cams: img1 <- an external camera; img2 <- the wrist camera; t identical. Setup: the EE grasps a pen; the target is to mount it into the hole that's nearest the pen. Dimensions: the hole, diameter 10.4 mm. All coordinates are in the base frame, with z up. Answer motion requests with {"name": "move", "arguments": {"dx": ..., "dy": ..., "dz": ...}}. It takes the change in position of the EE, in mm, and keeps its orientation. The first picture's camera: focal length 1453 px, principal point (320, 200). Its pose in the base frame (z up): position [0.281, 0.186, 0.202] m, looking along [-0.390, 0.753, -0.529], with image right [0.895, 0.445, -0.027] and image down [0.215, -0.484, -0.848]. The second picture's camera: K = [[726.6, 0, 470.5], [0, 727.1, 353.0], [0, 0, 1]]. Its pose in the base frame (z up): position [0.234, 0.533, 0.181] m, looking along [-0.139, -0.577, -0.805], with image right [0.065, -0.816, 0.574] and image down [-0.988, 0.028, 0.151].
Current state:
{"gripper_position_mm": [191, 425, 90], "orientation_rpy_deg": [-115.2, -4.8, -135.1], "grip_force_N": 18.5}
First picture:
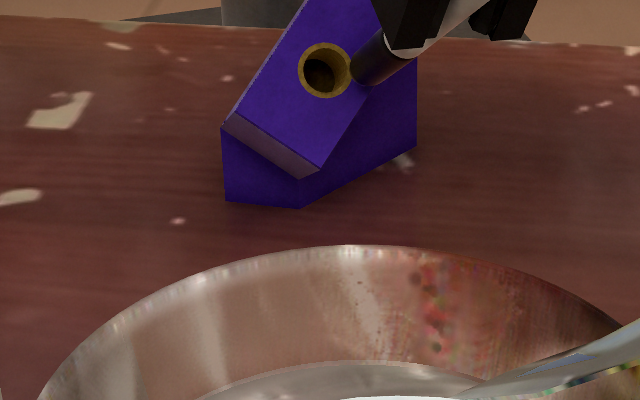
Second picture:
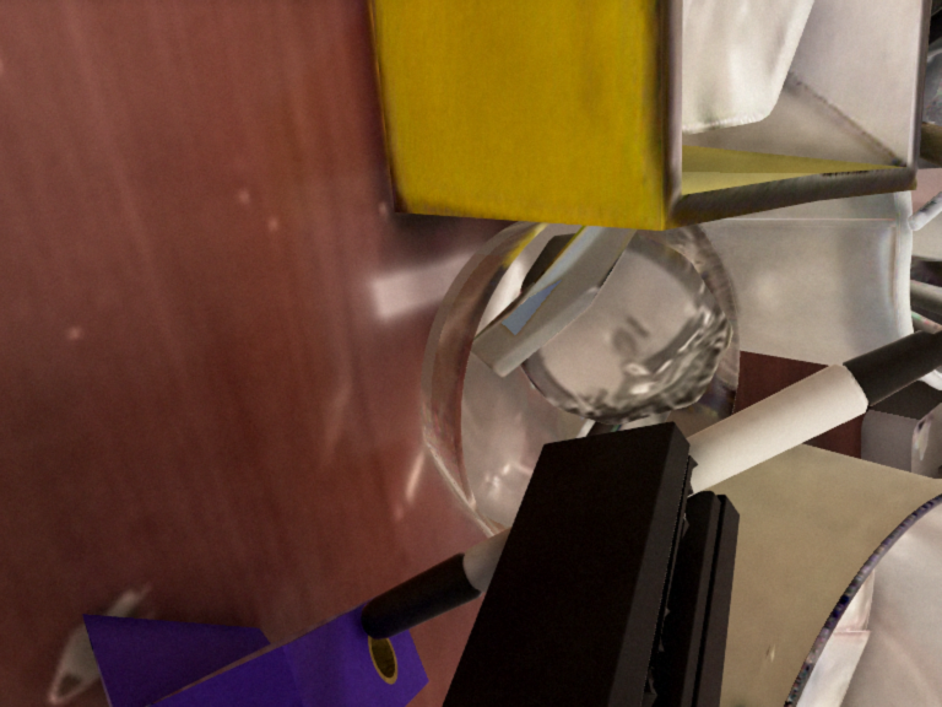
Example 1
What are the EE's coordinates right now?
[191, 425, 90]
